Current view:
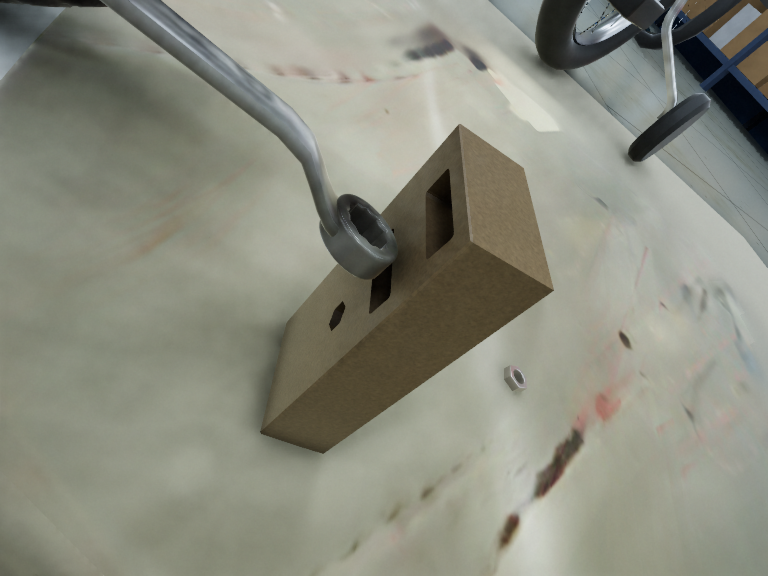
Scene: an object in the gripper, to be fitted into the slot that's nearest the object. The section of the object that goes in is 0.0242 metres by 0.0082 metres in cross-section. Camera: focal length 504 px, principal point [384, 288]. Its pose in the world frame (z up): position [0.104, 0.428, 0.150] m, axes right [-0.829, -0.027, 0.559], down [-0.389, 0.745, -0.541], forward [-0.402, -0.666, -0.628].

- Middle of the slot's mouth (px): [382, 269]
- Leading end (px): [388, 257]
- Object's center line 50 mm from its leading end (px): [211, 128]
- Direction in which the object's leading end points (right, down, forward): [0.74, 0.50, 0.45]
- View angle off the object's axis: 65°
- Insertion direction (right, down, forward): [0.83, 0.42, 0.38]
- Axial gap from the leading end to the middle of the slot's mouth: 0.9 mm
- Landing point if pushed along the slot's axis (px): [391, 258]
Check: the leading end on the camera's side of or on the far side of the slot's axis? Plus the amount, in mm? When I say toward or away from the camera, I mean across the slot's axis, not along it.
Camera's side, 2.3 mm
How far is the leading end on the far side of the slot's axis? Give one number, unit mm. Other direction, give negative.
-2.3
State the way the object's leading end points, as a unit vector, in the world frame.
[-0.99, 0.06, -0.14]
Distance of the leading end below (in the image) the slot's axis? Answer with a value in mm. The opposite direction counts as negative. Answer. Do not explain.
-3.6
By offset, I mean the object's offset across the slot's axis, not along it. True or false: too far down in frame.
False
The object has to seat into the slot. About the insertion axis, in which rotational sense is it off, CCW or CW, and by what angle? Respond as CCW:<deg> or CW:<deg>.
CCW:11
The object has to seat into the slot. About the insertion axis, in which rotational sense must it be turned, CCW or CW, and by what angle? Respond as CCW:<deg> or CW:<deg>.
CW:11
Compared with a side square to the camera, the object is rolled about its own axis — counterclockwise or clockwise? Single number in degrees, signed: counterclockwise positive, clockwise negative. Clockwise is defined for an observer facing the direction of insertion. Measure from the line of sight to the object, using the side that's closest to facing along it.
-24
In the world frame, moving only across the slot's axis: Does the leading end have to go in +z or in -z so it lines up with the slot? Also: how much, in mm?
-z, 4.2 mm
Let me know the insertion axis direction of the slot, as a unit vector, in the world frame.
[-1.00, 0.04, 0.00]
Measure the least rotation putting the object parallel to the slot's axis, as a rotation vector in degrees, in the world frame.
[0, 8, 1]
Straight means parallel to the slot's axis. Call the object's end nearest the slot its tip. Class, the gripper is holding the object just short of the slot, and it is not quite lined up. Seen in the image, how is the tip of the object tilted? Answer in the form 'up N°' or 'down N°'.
down 7°
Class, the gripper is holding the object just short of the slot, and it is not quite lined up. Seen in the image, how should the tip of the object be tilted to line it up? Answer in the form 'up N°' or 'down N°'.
up 7°
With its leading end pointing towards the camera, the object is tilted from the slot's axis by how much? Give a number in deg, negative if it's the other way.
-4
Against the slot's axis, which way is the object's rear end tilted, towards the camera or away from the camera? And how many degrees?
Towards, 4°
